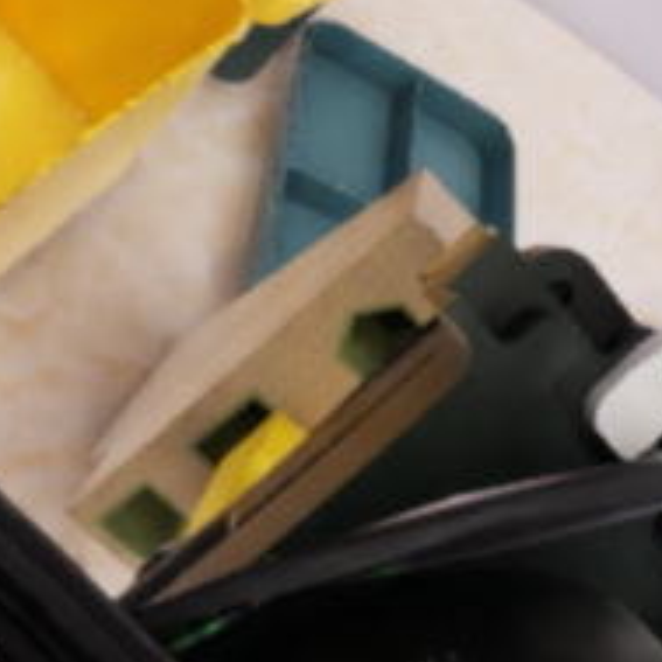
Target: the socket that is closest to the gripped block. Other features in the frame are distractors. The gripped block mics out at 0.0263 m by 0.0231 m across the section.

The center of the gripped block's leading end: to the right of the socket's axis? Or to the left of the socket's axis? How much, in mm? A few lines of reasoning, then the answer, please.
Leading end at (280, 461), socket at (254, 451)
Gap along the axis ≈ 0.5 mm
Pushed straight in, it lands at (280, 460)
Its miss has a component of 27.7 px to the right
Scale that way ≈ 3.6 px/mm
Offset = 27.7 / 3.6 = 7.7 mm
So: 7.7 mm right

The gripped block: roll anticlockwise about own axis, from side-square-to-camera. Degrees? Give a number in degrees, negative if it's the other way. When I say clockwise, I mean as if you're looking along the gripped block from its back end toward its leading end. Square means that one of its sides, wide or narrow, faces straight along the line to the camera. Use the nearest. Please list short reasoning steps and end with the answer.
Across its leading end, its midline runs from (248, 435) to (310, 486)
Square to the camera, that would run from (241, 446) to (318, 476)
So it's rolled about 23° clockwise
So: -23

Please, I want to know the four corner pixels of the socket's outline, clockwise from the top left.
(193, 447), (254, 397), (317, 455), (253, 500)

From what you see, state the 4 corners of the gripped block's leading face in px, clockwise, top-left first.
(220, 460), (278, 407), (342, 461), (281, 510)

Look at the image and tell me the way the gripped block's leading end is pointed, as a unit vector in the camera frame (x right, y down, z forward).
[0.25, -0.40, 0.88]

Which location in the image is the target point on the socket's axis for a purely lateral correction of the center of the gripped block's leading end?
(253, 452)
